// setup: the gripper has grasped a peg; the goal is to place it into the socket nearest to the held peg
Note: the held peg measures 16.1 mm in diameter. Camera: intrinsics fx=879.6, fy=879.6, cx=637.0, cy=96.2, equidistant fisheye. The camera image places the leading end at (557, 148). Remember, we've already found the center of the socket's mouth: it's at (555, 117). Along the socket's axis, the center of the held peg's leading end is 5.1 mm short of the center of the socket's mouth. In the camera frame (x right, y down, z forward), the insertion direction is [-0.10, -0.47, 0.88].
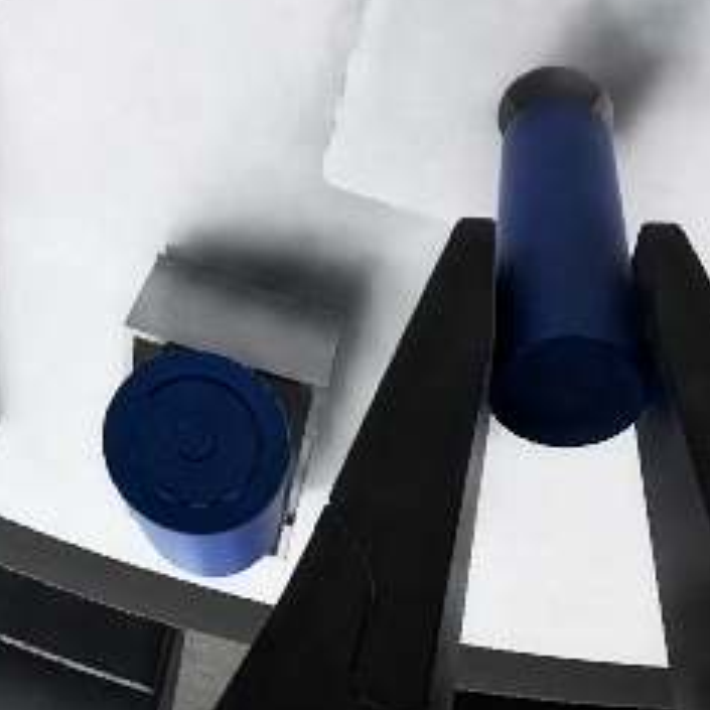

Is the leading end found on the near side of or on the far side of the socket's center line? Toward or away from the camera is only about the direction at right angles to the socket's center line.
Far side
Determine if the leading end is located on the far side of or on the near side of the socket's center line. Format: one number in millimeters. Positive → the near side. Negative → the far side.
-2.1
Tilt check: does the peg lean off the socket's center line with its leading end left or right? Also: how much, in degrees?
0 deg
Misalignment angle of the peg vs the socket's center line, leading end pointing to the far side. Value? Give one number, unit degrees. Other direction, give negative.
1
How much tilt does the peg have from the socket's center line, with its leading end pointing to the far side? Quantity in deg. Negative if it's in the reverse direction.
1
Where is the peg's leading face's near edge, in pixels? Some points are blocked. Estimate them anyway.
(555, 98)
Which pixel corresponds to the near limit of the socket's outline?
(553, 66)
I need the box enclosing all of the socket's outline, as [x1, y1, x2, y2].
[498, 67, 612, 165]
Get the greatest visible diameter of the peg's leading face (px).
112 px
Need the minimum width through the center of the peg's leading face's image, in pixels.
96 px
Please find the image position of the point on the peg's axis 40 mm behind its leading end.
(565, 337)
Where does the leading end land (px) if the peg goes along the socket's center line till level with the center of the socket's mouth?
(556, 130)
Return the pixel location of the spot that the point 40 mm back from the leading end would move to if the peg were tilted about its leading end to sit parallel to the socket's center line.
(566, 343)
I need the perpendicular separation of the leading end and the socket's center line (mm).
2.1 mm
